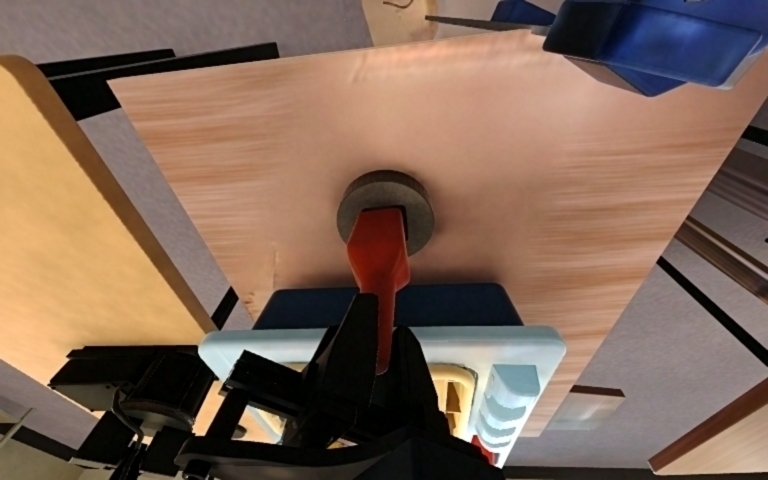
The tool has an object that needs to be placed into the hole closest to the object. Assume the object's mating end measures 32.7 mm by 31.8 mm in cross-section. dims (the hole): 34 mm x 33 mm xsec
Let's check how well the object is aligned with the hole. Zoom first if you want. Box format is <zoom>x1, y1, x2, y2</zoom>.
<zoom>330, 170, 470, 310</zoom>
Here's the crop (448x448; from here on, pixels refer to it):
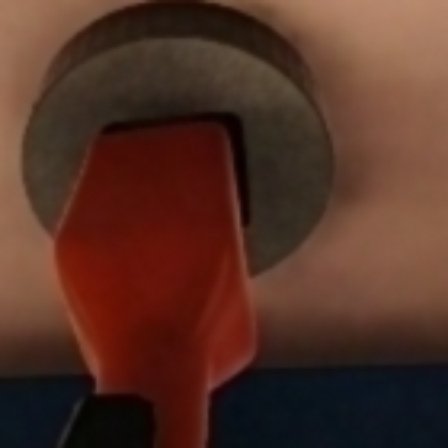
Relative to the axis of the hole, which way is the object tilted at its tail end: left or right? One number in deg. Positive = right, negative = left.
0
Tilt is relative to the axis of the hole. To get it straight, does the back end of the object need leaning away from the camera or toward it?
Away from the camera
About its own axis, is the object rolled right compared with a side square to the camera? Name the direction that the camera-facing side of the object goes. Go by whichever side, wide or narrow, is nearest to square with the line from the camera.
No
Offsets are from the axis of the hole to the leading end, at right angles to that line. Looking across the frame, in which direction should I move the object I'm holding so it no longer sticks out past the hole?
To the right.
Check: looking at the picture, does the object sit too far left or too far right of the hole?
Too far left
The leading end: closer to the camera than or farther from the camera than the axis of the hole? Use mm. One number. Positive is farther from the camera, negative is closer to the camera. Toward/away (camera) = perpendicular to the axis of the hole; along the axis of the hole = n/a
-3
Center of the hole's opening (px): [176, 178]
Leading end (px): [165, 189]
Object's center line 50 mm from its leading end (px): [155, 337]
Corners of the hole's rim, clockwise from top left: [95, 122], [242, 109], [252, 230], [118, 239]
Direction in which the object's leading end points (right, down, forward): [0.03, -0.56, 0.83]
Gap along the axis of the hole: 9 mm
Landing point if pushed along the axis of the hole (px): [167, 167]
